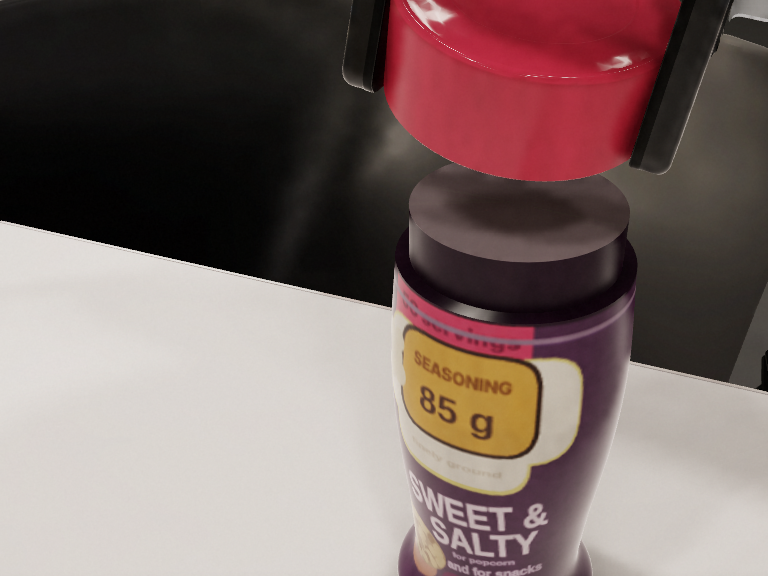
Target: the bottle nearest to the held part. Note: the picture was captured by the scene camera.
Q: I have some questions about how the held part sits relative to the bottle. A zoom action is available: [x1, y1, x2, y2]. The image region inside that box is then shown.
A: [340, 0, 730, 390]
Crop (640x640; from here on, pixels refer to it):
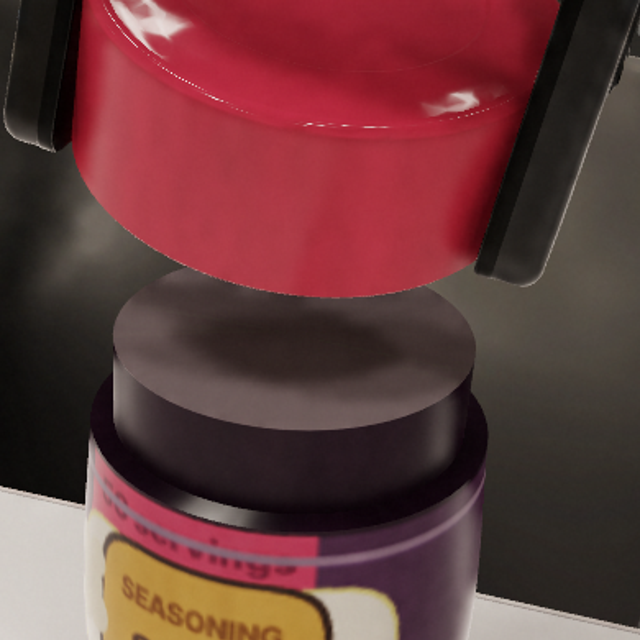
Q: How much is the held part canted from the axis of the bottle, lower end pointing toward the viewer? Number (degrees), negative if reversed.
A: -12
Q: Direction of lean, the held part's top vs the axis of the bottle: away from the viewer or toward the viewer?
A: toward
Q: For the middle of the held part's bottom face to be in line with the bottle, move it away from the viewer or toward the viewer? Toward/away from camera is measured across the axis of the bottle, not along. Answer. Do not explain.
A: toward
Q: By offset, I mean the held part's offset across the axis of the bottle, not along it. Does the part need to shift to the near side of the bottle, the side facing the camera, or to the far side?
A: near
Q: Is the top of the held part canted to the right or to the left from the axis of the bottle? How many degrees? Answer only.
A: right, 7 deg
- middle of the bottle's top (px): [292, 333]
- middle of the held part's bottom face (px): [293, 152]
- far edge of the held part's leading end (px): [306, 35]
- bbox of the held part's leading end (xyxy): [72, 31, 515, 299]
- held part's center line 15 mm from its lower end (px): [318, 33]
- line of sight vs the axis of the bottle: 61 deg
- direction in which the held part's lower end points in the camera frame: [-0.07, 0.68, 0.73]
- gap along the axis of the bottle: 21.2 mm
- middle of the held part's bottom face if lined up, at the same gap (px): [303, 163]
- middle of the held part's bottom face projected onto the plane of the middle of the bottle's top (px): [283, 321]
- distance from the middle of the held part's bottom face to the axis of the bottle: 3.1 mm
